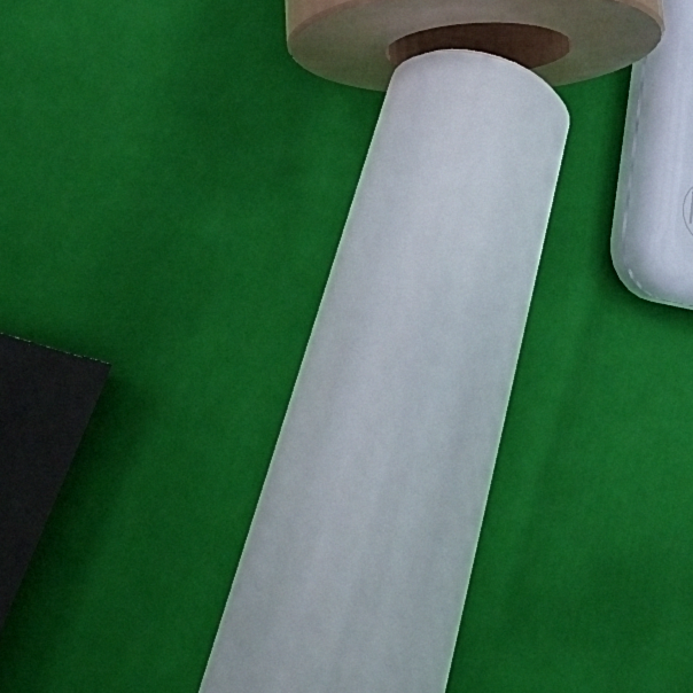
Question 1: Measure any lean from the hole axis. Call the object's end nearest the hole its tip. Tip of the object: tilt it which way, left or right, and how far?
16° to the left
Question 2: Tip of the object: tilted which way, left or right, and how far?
16° to the right
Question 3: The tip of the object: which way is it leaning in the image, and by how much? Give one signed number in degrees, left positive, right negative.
-16°
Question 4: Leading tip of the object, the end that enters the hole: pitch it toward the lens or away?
Toward the lens
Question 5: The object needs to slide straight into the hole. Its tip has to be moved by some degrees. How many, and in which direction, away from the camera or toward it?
17 degrees, toward the camera.
